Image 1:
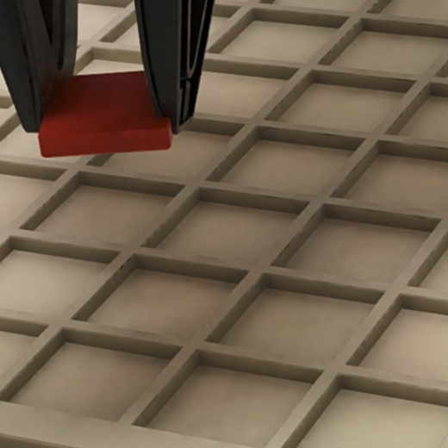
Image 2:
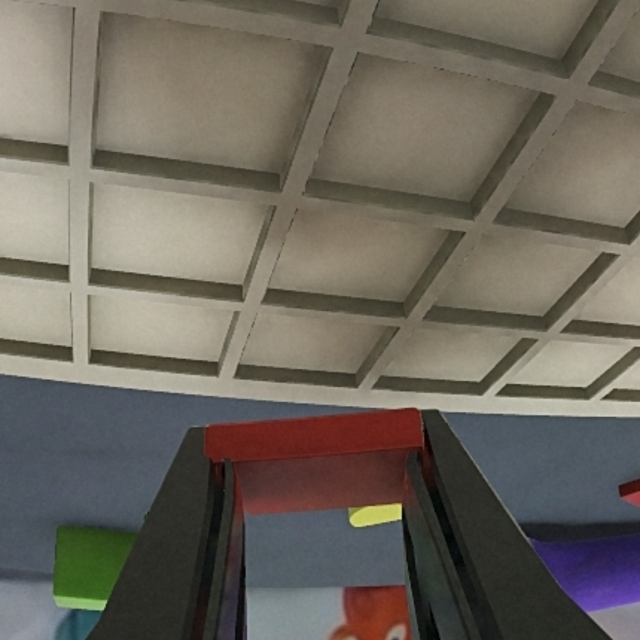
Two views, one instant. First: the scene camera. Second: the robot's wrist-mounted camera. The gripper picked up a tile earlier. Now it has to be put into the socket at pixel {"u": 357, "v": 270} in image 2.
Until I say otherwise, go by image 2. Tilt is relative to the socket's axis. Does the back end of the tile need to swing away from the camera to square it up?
No
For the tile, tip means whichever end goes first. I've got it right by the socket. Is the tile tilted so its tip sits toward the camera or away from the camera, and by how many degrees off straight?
Tip toward the camera, 1.5°
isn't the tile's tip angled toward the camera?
yes
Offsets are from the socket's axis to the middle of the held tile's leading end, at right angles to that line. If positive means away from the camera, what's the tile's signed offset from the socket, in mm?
-9.3 mm
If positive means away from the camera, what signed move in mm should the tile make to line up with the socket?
+9.3 mm
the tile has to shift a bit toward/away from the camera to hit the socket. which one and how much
away, 9.3 mm
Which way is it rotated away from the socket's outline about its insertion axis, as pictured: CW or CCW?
CCW
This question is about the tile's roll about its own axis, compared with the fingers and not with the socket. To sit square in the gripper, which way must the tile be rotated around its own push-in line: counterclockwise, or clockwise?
It must be rotated clockwise, by 7.2 degrees.
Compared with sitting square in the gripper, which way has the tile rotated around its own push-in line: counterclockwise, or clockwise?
It has rotated counterclockwise, by 7.2 degrees.
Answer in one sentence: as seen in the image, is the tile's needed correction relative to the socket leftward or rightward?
Its needed correction is rightward.
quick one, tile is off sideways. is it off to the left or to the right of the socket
to the left
